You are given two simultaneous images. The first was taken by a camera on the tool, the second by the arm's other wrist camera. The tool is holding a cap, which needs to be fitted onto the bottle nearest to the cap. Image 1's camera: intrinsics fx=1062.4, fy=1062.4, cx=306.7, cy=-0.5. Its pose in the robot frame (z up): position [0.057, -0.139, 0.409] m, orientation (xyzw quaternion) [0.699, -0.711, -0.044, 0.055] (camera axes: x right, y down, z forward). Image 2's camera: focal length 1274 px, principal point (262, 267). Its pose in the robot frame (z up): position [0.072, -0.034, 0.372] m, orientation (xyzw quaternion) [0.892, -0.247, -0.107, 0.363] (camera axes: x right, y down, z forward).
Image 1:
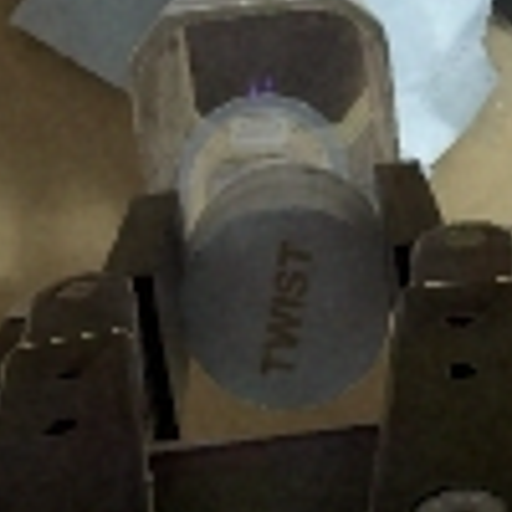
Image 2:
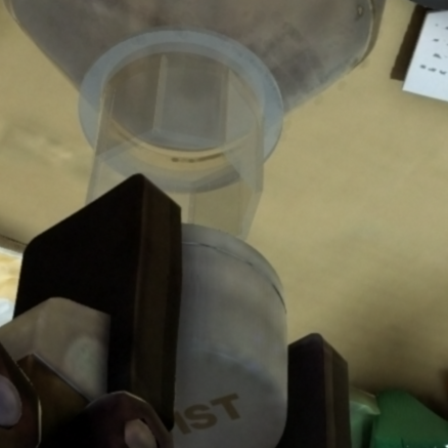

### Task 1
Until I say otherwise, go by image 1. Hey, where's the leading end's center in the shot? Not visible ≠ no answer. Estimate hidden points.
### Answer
(288, 262)

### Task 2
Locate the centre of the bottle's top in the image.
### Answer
(259, 213)

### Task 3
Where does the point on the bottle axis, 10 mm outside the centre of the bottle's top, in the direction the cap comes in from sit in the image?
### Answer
(257, 234)

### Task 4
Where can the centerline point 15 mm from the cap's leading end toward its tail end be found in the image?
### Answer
(288, 294)

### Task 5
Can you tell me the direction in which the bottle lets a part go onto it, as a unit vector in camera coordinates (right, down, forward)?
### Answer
[-0.02, -0.14, 0.99]

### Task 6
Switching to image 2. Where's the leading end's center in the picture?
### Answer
(172, 309)

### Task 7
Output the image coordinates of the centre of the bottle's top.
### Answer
(172, 199)

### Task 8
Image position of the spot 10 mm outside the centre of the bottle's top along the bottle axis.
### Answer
(167, 245)

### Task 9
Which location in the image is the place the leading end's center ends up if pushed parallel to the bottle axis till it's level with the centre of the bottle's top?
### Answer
(179, 226)

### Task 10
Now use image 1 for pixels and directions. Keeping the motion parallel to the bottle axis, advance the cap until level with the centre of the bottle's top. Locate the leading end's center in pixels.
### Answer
(288, 224)

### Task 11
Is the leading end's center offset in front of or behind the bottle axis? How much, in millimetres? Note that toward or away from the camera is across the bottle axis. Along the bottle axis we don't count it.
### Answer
behind, 1.7 mm

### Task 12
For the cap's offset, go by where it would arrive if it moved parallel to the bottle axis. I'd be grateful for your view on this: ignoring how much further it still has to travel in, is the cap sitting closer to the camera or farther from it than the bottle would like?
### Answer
farther

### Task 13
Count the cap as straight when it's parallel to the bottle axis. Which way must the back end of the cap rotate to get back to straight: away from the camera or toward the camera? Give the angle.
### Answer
Away from the camera, 4°

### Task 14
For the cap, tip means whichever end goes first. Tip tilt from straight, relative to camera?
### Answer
4° away from the camera.

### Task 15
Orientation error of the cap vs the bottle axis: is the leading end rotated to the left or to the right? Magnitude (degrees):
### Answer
0°

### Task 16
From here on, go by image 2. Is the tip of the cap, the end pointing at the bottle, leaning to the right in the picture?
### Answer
No

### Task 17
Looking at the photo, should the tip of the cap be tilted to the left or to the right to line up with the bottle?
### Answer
To the right.

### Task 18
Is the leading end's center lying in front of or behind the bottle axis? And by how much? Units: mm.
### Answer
behind, 5.2 mm

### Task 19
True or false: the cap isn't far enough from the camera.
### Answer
False
